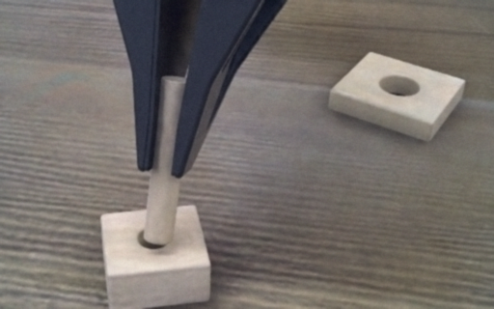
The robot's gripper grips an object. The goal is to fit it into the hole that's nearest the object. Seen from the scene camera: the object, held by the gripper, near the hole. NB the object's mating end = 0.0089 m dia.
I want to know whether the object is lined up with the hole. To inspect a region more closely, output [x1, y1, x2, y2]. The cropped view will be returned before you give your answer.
[90, 130, 250, 290]
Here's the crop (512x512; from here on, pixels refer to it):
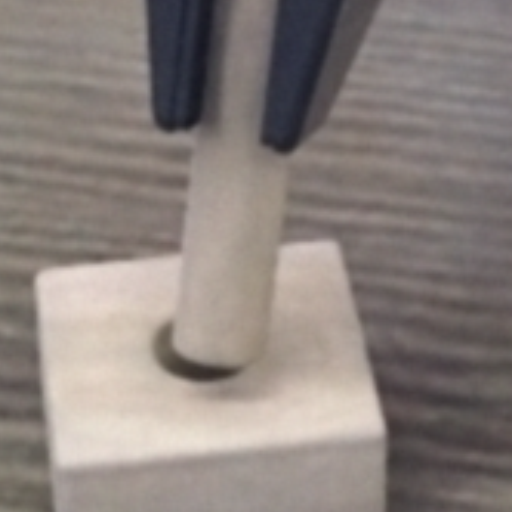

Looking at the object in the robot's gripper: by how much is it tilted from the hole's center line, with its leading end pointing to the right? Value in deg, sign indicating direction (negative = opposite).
-7

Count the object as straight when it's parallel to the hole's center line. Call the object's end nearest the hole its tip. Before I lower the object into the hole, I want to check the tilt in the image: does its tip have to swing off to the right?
Yes

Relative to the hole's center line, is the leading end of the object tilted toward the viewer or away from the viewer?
Toward

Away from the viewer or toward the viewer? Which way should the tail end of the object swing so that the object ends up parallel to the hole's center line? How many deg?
Toward, 20 degrees

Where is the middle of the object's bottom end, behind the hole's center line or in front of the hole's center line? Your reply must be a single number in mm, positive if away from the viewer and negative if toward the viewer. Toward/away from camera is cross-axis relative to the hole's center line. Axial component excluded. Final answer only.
-4.1
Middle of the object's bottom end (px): (218, 351)
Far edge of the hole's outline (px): (205, 308)
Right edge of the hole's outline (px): (258, 341)
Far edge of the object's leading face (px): (216, 334)
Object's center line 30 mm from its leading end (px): (253, 40)
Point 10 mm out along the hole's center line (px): (204, 261)
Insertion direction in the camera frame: [-0.05, 0.81, 0.58]
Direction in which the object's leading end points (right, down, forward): [-0.13, 0.96, 0.25]
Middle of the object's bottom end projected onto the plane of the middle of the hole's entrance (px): (219, 371)
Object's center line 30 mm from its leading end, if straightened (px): (213, 88)
